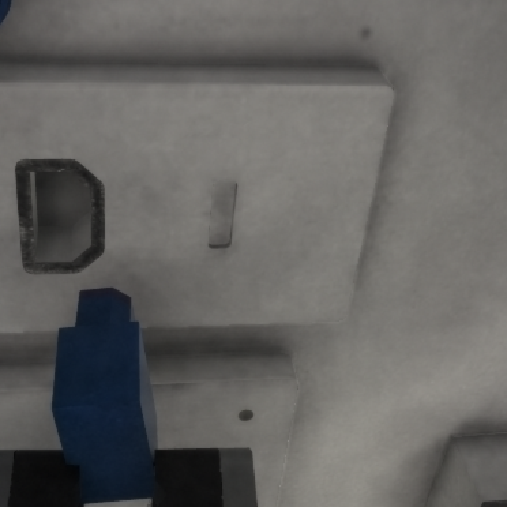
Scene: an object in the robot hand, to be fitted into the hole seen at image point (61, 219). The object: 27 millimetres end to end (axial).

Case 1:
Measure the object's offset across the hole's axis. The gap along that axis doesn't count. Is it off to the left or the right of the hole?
right
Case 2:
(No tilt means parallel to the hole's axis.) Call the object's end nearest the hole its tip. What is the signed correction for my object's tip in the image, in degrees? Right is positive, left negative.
-5°
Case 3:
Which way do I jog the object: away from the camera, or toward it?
toward
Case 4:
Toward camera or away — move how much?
13.3 mm toward the camera.
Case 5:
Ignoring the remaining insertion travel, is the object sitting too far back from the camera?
Yes.
